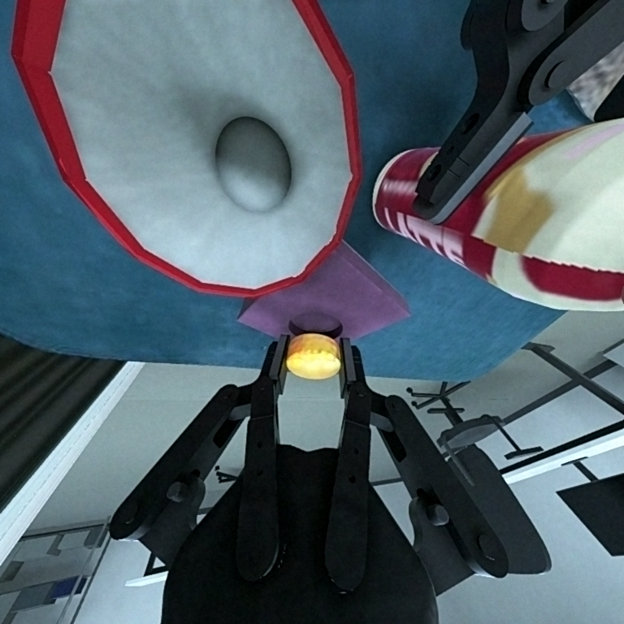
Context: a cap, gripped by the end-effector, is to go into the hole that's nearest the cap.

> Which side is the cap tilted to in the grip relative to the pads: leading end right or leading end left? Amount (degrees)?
0°

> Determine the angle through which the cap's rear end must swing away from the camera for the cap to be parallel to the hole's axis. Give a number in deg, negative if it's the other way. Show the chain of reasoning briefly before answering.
If it were straight, the cap would be seen about 63° from end-on
It's seen about 53° from end-on
Its rear end leans 63 - 53 = 10° towards the camera, so its leading end points away from the camera
Final answer: 10

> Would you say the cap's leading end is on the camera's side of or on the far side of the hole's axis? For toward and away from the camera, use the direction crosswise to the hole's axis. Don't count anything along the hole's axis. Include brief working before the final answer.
Leading end at (313, 348), hole at (315, 328)
Gap along the axis ≈ 15.8 mm
Pushed straight in, it lands at (315, 330)
Its miss has a component of 2.1 px away from the camera
Scale that way ≈ 0.65 px/mm
Offset = 2.1 / 0.65 = 3.2 mm
Final answer: Far side

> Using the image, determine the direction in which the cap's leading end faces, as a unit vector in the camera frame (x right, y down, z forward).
[0.06, -0.67, 0.74]

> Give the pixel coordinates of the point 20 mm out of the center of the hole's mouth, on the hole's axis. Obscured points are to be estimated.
(313, 351)

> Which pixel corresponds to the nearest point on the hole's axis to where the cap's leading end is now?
(314, 346)

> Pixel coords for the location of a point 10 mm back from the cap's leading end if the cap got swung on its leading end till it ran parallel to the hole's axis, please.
(312, 360)
